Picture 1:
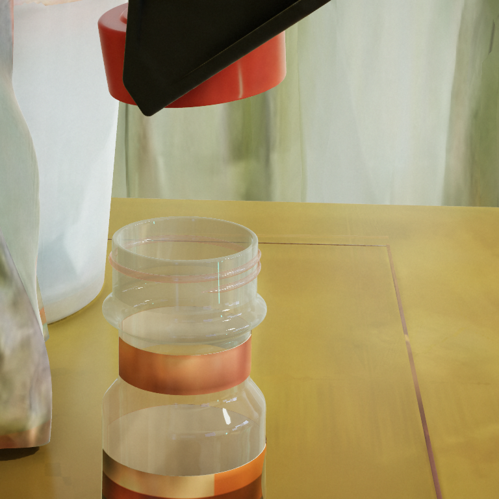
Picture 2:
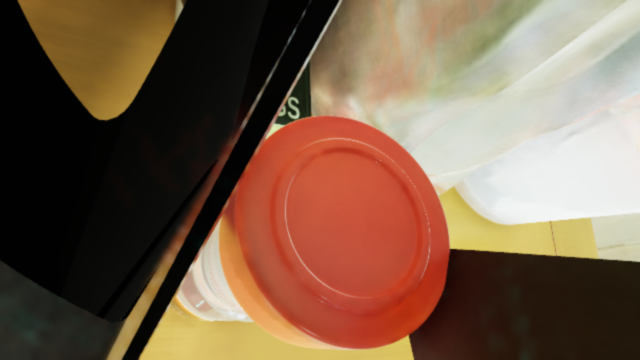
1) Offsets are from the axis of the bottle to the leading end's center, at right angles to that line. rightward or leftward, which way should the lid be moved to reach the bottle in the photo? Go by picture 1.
leftward
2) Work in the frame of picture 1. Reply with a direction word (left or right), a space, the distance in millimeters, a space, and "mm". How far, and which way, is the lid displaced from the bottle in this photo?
right 3.2 mm
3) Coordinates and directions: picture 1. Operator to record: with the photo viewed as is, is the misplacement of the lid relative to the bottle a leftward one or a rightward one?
Rightward
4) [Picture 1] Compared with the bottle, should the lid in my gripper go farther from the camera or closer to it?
It should go farther from the camera.
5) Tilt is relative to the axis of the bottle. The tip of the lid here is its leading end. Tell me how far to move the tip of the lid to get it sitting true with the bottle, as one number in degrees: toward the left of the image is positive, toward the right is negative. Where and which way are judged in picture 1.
6°
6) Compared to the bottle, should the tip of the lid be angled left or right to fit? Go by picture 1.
Left.
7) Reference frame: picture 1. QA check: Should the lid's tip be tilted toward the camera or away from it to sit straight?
The tip should be tilted 3° toward the camera.
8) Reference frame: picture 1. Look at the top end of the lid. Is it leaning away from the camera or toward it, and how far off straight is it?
Toward the camera, 3 degrees
